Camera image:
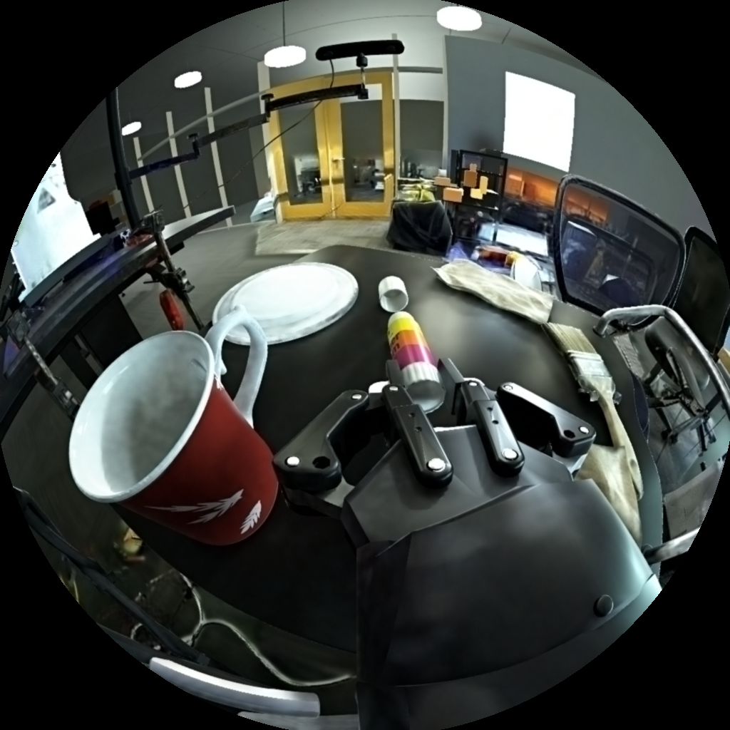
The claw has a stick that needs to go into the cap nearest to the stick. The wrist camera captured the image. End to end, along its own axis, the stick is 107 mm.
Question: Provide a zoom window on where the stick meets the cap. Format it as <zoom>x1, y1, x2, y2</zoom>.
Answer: <zoom>310, 250, 500, 440</zoom>
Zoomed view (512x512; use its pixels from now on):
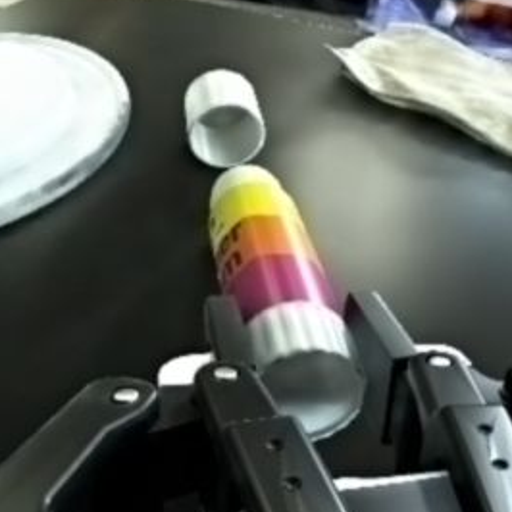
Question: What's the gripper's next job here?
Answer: Tilt the stick's tail end 3° left and 10° away from the camera, pivoting on its leading end. Shift the stick 2 mm left and 3 mm towards the camera. Then guide it straight in.
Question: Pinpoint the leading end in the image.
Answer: (244, 195)
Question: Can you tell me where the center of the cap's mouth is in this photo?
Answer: (226, 135)
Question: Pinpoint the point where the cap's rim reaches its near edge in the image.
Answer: (220, 105)
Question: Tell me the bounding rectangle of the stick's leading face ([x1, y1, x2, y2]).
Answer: [211, 164, 277, 224]
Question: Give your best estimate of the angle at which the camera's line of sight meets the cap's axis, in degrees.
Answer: 32
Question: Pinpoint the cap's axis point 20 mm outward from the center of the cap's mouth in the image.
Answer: (232, 163)
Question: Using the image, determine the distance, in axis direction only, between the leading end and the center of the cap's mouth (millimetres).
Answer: 36
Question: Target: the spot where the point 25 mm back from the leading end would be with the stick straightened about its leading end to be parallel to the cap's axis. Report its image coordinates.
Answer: (253, 240)
